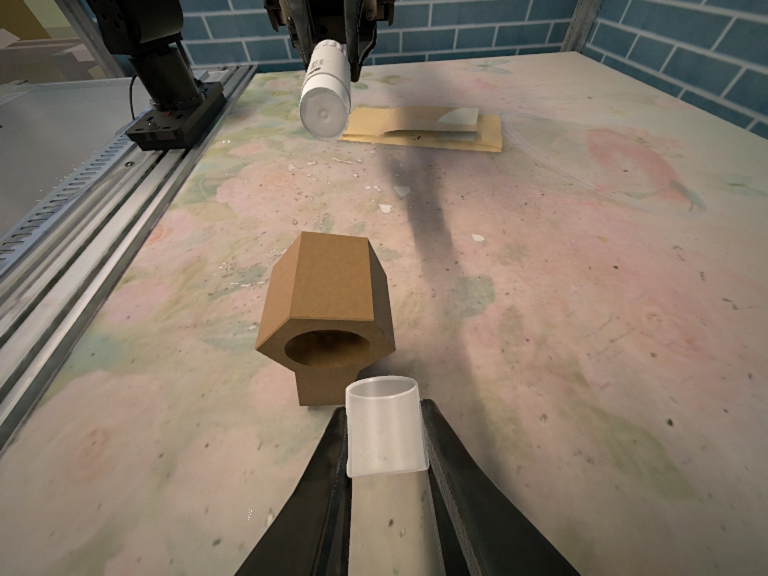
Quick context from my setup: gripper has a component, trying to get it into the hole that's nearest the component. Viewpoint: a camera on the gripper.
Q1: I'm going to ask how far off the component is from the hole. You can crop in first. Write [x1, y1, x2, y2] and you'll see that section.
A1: [210, 200, 550, 540]
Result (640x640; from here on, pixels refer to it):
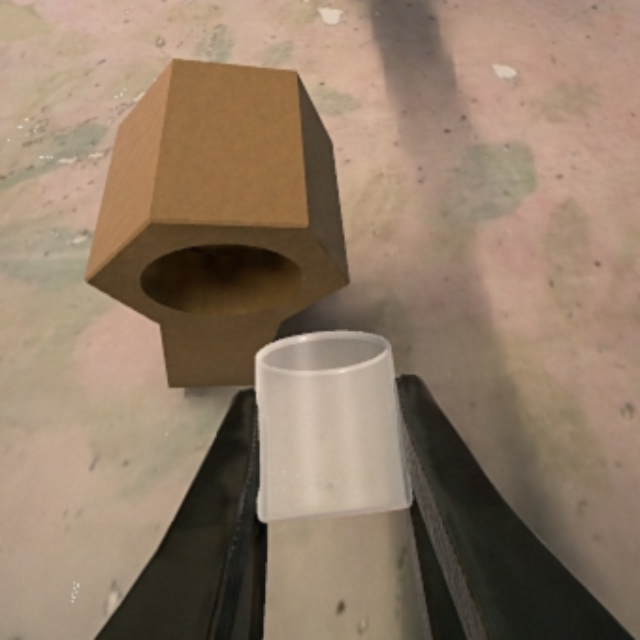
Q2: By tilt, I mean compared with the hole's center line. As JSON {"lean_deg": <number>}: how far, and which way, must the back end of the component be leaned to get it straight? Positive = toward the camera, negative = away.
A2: {"lean_deg": 2.1}
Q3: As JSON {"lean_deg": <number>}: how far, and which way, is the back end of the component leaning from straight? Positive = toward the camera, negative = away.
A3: {"lean_deg": -2.1}
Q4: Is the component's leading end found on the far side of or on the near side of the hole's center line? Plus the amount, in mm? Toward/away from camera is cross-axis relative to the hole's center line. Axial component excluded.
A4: 4 mm to the far side
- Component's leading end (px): [323, 353]
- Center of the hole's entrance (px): [224, 283]
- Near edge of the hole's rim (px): [216, 244]
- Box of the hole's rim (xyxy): [140, 243, 303, 315]
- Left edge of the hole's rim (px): [141, 288]
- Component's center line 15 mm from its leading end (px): [330, 442]
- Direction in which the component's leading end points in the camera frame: [-0.08, -0.81, 0.59]
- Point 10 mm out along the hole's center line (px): [222, 334]
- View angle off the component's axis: 74.3 degrees
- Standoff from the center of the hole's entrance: 13 mm
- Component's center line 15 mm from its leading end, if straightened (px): [330, 441]
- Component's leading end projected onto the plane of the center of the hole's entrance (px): [318, 288]
